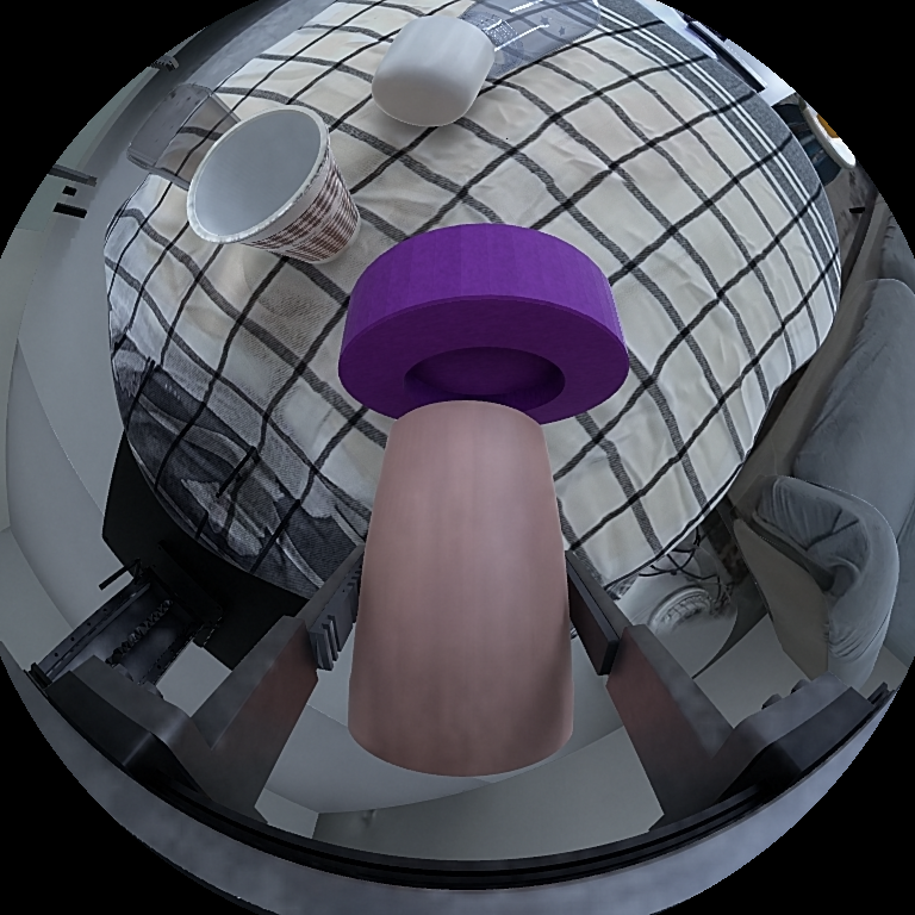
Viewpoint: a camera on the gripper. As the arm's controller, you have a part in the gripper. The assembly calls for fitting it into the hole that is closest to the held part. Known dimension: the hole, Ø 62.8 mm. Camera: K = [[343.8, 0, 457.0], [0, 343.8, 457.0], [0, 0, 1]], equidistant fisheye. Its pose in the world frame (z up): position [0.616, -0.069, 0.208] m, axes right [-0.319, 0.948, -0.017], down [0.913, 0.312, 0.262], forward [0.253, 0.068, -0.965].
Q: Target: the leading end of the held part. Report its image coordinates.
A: x=466, y=437

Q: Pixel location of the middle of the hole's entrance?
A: x=484, y=388

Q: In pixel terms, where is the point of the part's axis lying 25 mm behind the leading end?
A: x=465, y=501

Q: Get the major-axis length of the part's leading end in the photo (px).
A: 152

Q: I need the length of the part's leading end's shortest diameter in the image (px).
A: 65

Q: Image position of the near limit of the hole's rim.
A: x=486, y=346

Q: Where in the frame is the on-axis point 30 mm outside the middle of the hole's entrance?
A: x=485, y=465

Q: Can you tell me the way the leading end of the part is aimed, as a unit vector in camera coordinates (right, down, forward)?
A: [0.02, -0.93, 0.36]

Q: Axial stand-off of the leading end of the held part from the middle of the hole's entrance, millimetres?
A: 18.5 mm

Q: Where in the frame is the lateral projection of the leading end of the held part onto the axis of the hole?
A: x=485, y=434

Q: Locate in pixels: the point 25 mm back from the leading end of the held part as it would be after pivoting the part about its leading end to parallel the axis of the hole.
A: x=467, y=503

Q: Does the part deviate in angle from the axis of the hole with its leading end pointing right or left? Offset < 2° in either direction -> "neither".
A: neither

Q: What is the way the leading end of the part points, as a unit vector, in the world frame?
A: [-0.77, -0.24, -0.59]

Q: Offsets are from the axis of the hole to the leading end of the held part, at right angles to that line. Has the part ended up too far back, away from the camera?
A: Yes

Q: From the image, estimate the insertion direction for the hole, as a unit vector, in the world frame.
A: [-0.84, -0.28, -0.47]

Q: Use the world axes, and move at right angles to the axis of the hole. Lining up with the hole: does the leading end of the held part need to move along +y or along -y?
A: +y

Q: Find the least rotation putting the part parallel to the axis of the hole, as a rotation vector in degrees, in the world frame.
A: [-3, 8, 1]

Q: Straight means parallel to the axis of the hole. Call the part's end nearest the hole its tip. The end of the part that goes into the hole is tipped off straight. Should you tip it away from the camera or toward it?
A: toward

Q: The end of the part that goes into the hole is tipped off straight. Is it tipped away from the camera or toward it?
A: away

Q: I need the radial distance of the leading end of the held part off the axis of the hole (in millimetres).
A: 7.6
